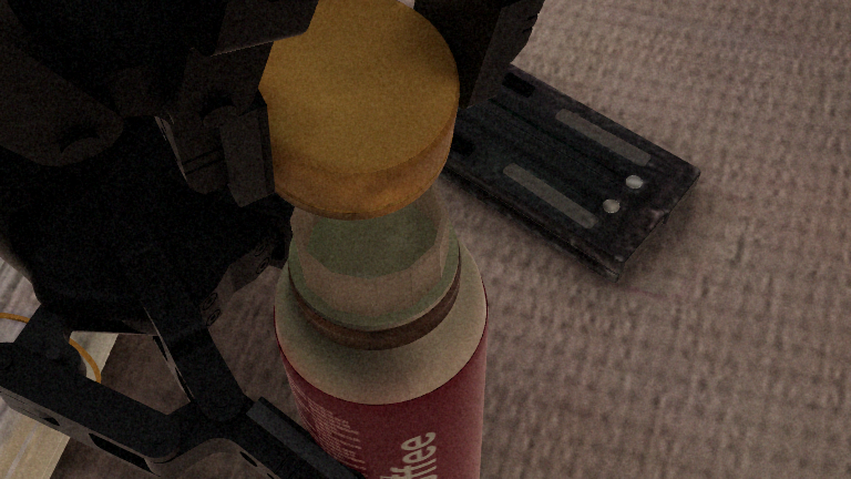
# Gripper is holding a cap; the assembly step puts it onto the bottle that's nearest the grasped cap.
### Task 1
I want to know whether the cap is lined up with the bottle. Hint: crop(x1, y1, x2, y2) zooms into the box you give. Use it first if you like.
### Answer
crop(160, 0, 530, 370)
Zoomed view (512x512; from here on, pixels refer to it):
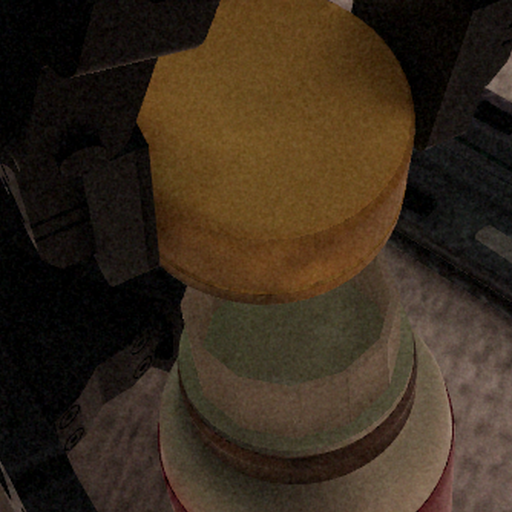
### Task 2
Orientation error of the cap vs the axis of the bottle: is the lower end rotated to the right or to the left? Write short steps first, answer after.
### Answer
Lower end at (262, 174)
10 mm back along its center line: (264, 138)
If it were straight, that would be at (256, 126)
The difference has a component of 6.3 px to the right
At about 7.51 px/mm, that's 6.3 / 7.51 = 0.8 mm
Its top leans asin(0.8 / 10) = 5° that way, so its lower end points to the left
Answer: Left
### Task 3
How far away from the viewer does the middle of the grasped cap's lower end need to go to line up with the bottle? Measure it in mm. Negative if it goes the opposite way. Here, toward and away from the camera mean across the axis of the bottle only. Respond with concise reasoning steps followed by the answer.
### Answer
Lower end at (262, 174), bottle at (290, 300)
Gap along the axis ≈ 27.2 mm
Pushed straight on, it lands at (277, 287)
Its miss has a component of 14.5 px away from the viewer
Scale that way ≈ 5.22 px/mm
Offset = 14.5 / 5.22 = 2.8 mm
Answer: -2.8
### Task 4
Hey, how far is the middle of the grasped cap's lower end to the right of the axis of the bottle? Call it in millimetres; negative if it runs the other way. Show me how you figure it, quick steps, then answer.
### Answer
Lower end at (262, 174), bottle at (290, 300)
Gap along the axis ≈ 27.2 mm
Pushed straight on, it lands at (277, 287)
Its miss has a component of 11.8 px to the left
Scale that way ≈ 6.42 px/mm
Offset = 11.8 / 6.42 = 1.8 mm
Answer: -1.8
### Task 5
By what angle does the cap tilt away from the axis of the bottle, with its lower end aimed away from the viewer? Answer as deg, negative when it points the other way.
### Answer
12
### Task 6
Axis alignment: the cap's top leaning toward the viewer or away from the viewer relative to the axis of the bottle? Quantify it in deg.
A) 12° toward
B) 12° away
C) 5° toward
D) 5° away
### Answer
A
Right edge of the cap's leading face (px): (402, 164)
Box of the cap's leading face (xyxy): [118, 54, 403, 305]
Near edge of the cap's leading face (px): (275, 305)
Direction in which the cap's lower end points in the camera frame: [-0.09, 0.38, 0.92]
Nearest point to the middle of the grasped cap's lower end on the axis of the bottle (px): (277, 188)
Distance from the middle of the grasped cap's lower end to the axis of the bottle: 3.3 mm
